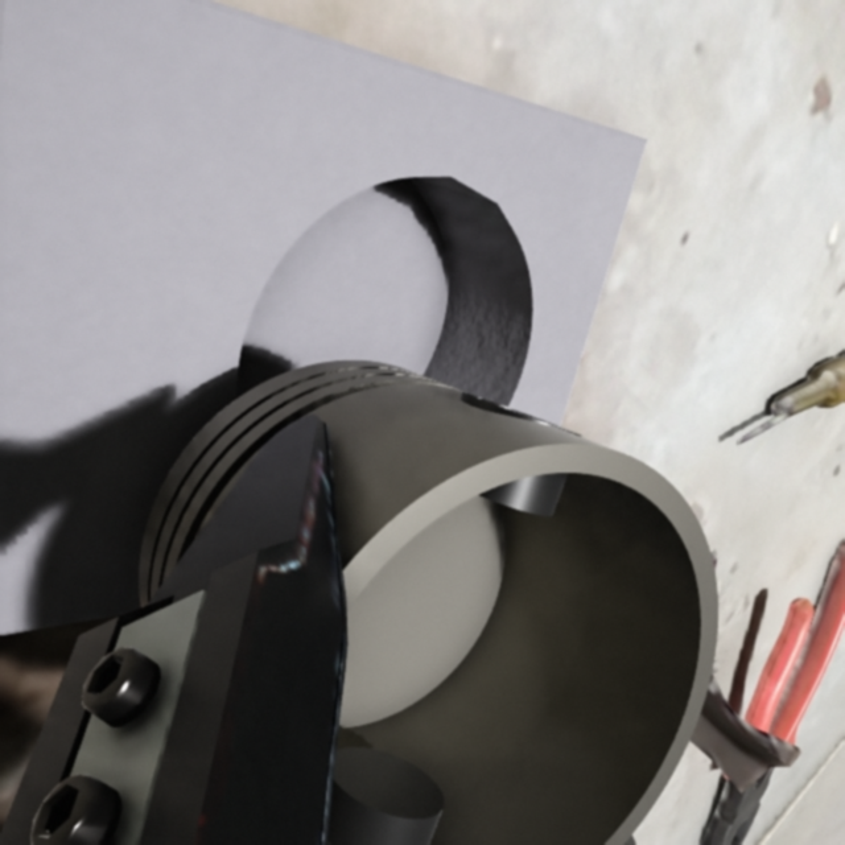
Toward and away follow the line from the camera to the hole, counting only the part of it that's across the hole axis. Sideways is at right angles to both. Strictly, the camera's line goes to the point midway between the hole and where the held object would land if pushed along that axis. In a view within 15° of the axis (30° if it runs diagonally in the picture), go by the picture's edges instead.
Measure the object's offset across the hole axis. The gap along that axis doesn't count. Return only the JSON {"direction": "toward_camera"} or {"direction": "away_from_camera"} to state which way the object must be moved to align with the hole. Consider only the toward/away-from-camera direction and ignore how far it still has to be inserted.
{"direction": "away_from_camera"}

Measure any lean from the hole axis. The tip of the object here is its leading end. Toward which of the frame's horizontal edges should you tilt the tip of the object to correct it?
Toward the top edge

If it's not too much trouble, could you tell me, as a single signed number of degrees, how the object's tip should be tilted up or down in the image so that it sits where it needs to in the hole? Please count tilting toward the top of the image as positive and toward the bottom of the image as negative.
+3°

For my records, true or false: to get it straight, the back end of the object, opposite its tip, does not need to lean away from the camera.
False

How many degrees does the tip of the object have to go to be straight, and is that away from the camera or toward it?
12°, toward the camera

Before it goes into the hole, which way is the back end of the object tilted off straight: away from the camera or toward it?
The back end is tilted 12° toward the camera.

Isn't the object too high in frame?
No
